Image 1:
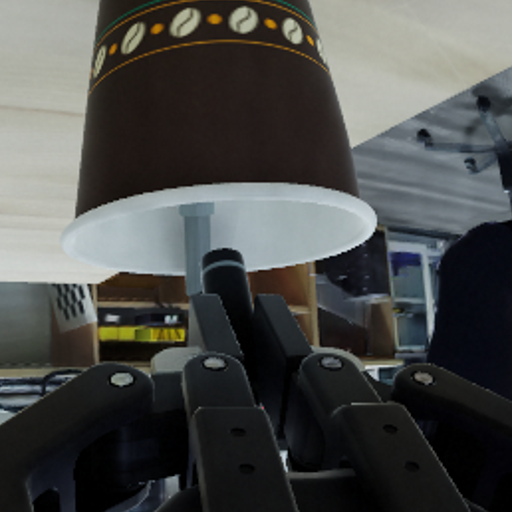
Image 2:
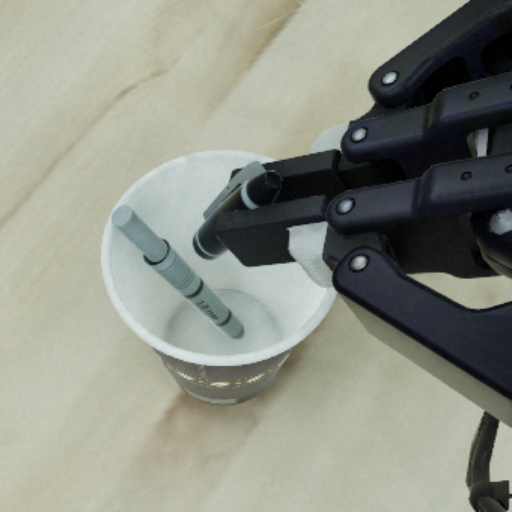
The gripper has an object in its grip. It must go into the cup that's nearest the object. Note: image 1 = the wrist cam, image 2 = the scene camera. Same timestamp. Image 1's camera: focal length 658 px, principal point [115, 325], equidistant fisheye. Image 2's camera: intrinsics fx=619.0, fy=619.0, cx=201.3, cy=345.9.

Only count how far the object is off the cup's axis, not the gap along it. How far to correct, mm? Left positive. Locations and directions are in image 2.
-4 mm

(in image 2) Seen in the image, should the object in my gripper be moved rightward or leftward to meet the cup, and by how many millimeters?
Rightward, 4 mm

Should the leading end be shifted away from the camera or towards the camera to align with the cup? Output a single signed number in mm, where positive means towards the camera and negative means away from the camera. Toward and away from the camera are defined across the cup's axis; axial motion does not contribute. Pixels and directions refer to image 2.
0

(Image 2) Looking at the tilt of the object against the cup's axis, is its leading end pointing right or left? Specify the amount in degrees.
left, 23°

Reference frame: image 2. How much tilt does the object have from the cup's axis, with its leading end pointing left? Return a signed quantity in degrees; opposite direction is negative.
23

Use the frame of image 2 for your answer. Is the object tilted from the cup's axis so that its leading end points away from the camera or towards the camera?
away

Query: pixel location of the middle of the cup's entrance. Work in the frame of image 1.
[219, 244]

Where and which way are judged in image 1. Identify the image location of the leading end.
[221, 260]

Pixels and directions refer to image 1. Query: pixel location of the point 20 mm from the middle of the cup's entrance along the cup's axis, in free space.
[224, 315]

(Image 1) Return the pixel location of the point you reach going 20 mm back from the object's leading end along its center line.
[230, 320]

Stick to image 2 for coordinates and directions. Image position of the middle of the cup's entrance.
[220, 249]

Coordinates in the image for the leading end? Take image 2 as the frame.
[208, 244]

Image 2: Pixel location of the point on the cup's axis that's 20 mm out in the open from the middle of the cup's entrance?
[219, 220]

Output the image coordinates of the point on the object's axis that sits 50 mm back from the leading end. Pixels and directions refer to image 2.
[272, 180]

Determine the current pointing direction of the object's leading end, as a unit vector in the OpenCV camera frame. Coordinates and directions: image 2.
[-0.36, 0.22, 0.91]

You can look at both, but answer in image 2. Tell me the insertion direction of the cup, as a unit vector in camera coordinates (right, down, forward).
[0.04, 0.33, 0.94]

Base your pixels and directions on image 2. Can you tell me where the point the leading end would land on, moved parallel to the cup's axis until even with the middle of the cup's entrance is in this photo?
[208, 249]

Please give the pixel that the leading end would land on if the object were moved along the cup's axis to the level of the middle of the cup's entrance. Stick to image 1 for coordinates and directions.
[220, 247]

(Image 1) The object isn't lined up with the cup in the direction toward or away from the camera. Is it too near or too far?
Too far

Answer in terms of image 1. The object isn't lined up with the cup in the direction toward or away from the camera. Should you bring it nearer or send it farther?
Nearer

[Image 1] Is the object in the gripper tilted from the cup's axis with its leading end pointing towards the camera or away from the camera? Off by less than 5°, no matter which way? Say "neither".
away

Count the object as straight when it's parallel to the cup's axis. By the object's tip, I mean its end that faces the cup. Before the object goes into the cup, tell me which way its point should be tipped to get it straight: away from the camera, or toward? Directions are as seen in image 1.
Toward

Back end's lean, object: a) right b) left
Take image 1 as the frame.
a

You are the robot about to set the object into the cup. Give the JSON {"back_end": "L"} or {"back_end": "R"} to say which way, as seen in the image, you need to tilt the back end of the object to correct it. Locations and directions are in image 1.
{"back_end": "L"}
